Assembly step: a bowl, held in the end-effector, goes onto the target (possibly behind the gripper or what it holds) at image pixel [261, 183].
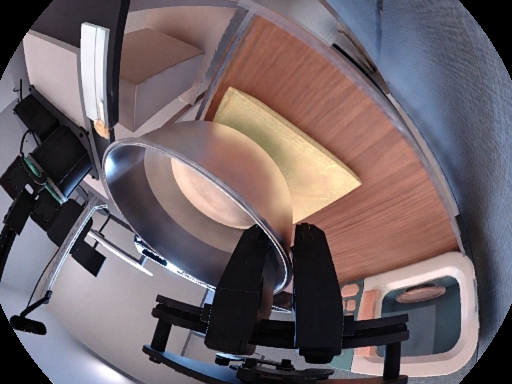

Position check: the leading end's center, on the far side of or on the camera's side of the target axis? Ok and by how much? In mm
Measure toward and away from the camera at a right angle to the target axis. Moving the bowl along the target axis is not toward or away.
4.9 mm to the camera's side
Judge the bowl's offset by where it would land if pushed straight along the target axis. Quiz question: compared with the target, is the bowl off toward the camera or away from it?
Toward it
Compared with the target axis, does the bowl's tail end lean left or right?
left
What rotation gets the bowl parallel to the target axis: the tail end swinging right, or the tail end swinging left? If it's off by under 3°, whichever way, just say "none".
right
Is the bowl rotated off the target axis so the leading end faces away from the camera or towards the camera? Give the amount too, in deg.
6° away
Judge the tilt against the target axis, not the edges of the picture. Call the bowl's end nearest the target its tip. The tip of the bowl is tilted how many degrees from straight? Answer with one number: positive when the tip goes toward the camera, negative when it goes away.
-6°
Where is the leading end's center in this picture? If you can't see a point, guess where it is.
[220, 185]
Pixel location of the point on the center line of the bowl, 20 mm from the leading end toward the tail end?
[205, 205]
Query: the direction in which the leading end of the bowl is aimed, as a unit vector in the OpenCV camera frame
[0.35, -0.64, 0.69]
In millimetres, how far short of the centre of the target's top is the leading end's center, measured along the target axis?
20.1 mm
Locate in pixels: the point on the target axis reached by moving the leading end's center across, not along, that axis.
[254, 204]
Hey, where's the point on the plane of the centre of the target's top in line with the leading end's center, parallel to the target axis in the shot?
[231, 165]
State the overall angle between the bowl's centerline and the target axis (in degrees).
8
